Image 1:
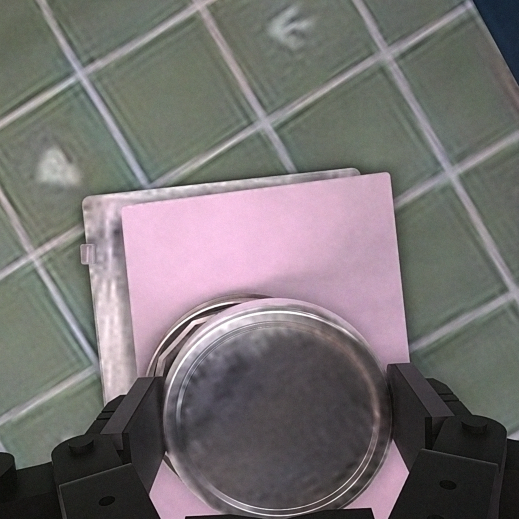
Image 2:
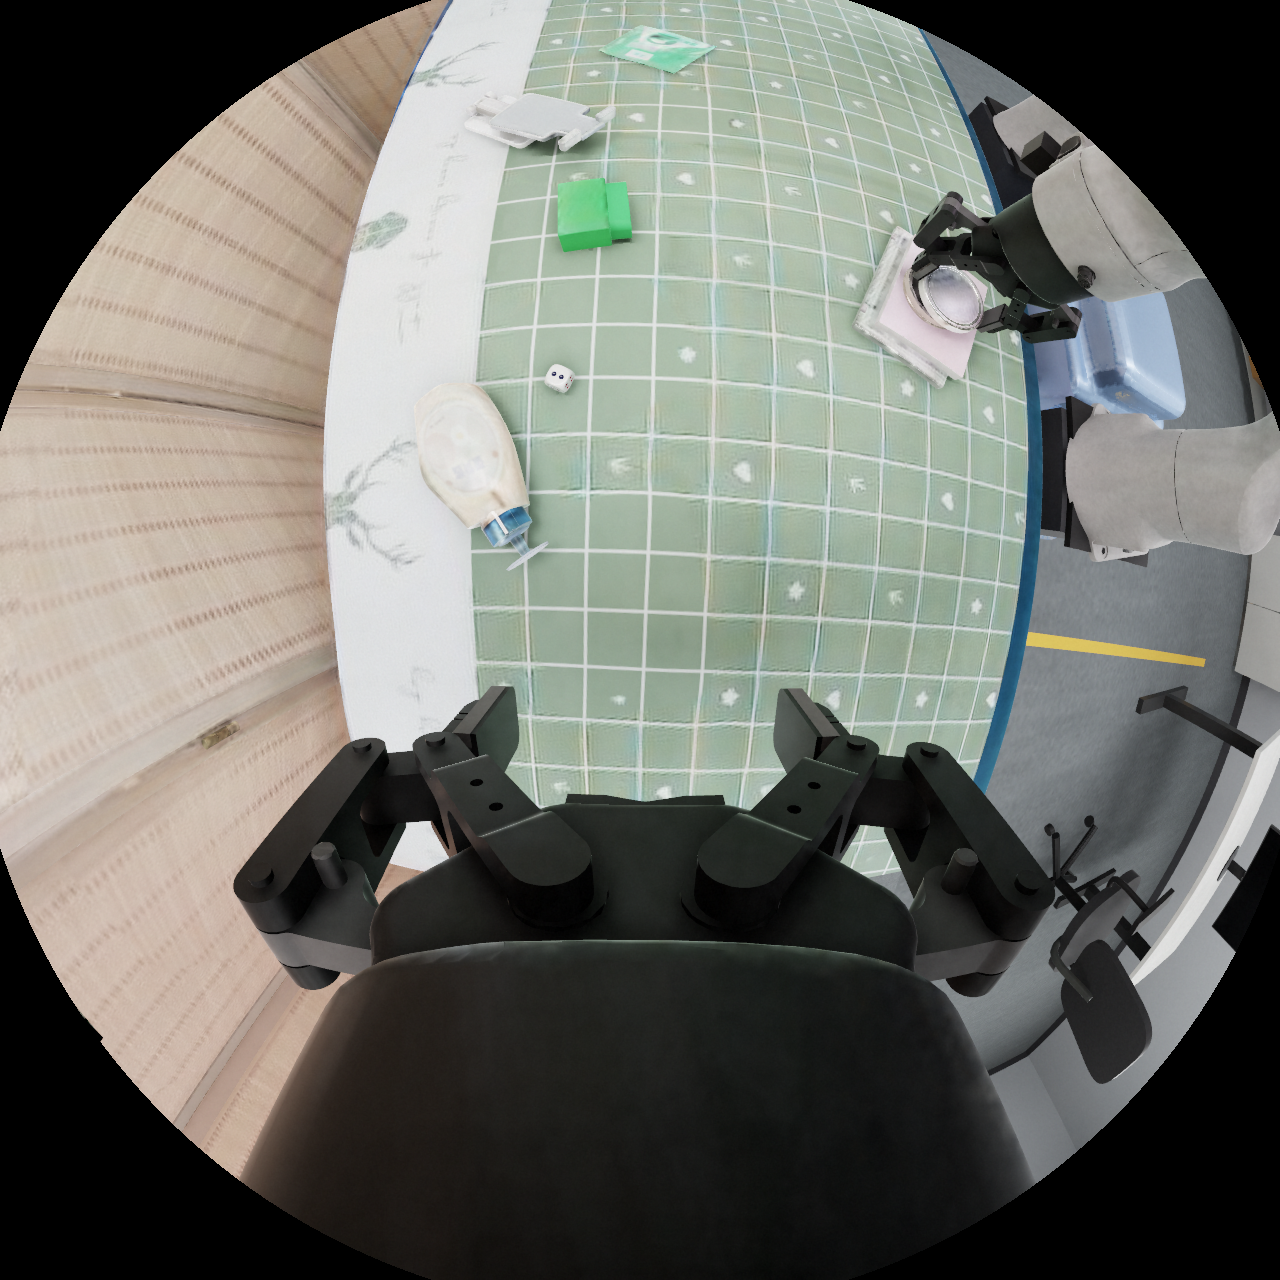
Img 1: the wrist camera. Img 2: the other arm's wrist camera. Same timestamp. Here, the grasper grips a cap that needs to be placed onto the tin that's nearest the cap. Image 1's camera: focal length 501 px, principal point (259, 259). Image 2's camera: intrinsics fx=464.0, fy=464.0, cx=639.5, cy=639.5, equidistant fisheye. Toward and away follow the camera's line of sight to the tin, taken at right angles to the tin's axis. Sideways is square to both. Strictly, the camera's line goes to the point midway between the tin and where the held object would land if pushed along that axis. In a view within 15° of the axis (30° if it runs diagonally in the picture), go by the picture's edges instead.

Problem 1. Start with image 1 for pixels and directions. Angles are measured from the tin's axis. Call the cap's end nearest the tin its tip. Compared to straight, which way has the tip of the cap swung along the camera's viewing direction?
Toward the camera
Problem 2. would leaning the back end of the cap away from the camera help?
no
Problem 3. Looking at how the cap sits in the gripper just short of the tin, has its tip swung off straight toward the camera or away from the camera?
Its tip has swung 4° toward the camera.
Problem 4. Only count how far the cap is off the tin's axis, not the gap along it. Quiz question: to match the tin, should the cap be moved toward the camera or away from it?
Away from it
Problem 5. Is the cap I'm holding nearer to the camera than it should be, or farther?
It's nearer than it should be.
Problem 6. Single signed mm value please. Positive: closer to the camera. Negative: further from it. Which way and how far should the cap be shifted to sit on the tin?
-1.3
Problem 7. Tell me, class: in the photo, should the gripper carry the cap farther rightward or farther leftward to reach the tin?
It should carry it farther leftward.
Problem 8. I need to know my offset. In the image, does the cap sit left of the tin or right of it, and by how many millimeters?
Right of it, 9.6 mm
